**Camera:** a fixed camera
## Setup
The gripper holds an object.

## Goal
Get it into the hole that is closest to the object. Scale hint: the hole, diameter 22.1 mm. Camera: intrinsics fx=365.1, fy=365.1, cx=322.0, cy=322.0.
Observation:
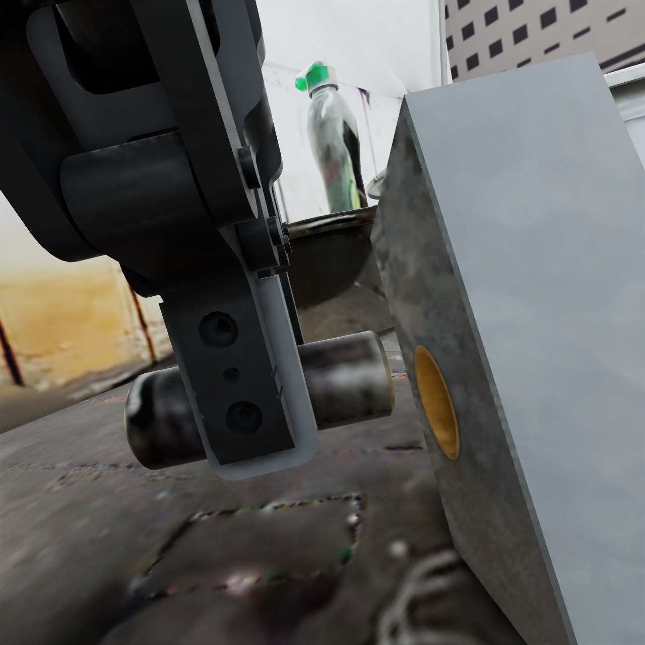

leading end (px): (384, 371)
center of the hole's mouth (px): (434, 400)
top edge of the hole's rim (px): (419, 350)
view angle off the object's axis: 82°
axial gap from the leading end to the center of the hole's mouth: 7.7 mm
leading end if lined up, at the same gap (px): (399, 408)
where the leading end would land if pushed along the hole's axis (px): (414, 364)
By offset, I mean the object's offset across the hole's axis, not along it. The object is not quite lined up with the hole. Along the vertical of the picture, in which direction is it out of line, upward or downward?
Upward
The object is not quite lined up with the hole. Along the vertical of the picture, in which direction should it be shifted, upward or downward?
Downward
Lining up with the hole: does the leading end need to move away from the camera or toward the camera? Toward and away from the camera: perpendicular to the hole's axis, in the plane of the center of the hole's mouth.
toward
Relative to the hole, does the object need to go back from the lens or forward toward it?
Forward toward the lens, 8.1 mm.
